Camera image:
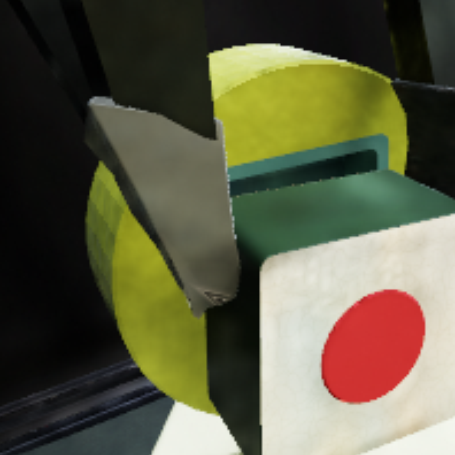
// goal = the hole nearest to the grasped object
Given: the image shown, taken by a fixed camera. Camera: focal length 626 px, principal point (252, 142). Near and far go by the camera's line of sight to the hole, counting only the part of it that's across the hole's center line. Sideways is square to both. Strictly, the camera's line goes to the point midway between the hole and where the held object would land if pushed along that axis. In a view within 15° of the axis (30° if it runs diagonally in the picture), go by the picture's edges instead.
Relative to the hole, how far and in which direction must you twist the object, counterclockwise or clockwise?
Twist it 3.2° counterclockwise.
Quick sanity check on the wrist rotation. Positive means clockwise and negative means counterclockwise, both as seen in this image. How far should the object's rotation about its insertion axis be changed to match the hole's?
-3.2°
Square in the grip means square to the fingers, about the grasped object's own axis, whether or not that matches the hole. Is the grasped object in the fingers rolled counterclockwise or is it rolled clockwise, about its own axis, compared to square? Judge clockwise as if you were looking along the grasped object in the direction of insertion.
clockwise
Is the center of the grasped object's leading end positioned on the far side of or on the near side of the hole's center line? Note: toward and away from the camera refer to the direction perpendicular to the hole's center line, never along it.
near side
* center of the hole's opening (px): (302, 250)
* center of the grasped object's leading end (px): (302, 281)
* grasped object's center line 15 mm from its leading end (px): (350, 325)
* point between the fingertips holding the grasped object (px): (336, 290)
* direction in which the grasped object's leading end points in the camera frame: [-0.43, -0.25, 0.87]
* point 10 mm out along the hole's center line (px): (327, 270)
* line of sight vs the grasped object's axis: 40.7°
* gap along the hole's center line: 21.6 mm
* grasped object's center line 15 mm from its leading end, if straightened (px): (351, 325)
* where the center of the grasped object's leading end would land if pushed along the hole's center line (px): (249, 234)
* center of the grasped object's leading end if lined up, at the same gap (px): (361, 297)
